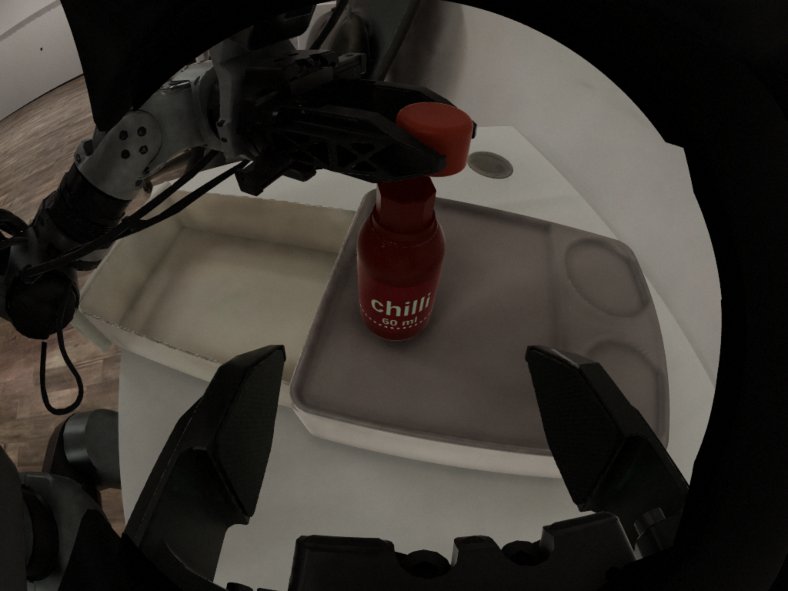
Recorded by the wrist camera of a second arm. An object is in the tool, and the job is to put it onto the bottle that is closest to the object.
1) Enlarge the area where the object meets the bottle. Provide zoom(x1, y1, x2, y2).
zoom(340, 90, 520, 270)
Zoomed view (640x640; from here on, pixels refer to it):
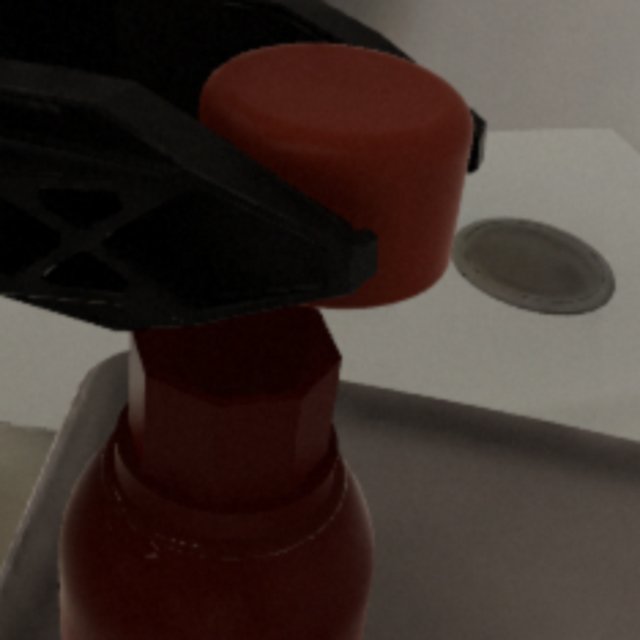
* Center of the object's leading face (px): [322, 239]
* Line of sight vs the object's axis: 59 degrees
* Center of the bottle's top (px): [236, 341]
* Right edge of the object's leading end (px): [449, 255]
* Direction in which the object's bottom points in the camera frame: [-0.03, 0.59, 0.80]
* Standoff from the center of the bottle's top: 8.9 mm
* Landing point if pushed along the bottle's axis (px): [314, 299]
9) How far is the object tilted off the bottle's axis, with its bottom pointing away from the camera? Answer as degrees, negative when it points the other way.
-1
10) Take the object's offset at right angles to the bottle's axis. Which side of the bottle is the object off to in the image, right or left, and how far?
Right, 8.7 mm
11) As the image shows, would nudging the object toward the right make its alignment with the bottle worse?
Yes
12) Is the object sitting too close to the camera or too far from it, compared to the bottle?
Too far
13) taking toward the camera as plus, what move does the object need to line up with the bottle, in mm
+10.6 mm
